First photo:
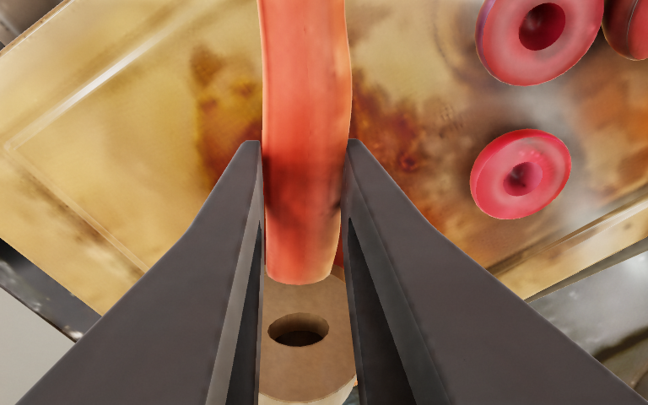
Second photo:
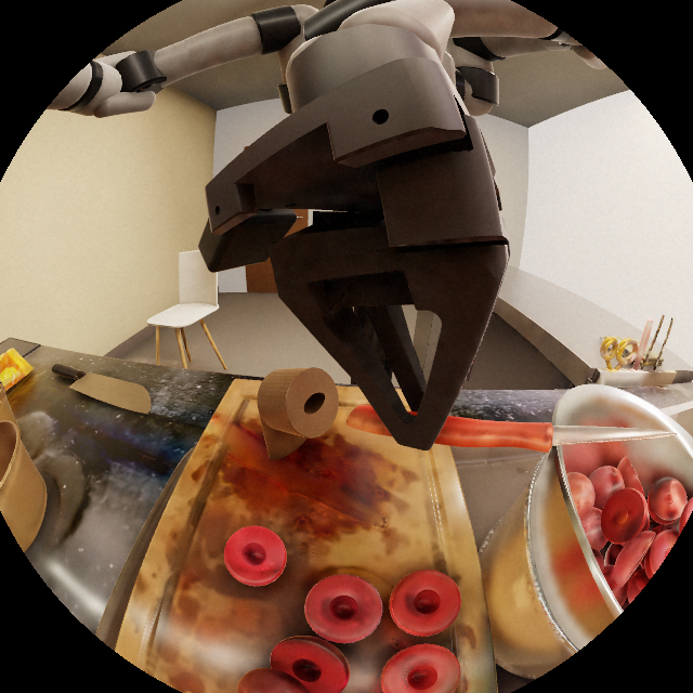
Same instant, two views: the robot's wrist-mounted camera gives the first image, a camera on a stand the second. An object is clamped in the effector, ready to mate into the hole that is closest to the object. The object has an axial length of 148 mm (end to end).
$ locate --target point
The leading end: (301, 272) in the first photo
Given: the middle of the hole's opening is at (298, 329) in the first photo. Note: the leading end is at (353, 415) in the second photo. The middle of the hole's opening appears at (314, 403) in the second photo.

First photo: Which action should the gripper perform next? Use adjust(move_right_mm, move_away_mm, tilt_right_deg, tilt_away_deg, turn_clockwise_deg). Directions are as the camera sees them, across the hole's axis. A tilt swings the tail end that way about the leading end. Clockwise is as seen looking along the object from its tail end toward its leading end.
adjust(-0.1, -5.1, 0, -4, 0)
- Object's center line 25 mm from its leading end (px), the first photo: (303, 212)
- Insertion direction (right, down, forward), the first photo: [-0.05, 0.54, 0.84]
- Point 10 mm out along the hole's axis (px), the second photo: (327, 404)
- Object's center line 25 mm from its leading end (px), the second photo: (398, 423)
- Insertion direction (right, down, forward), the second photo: [-0.76, 0.08, 0.65]
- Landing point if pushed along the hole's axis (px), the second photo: (317, 411)
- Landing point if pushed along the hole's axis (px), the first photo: (299, 311)
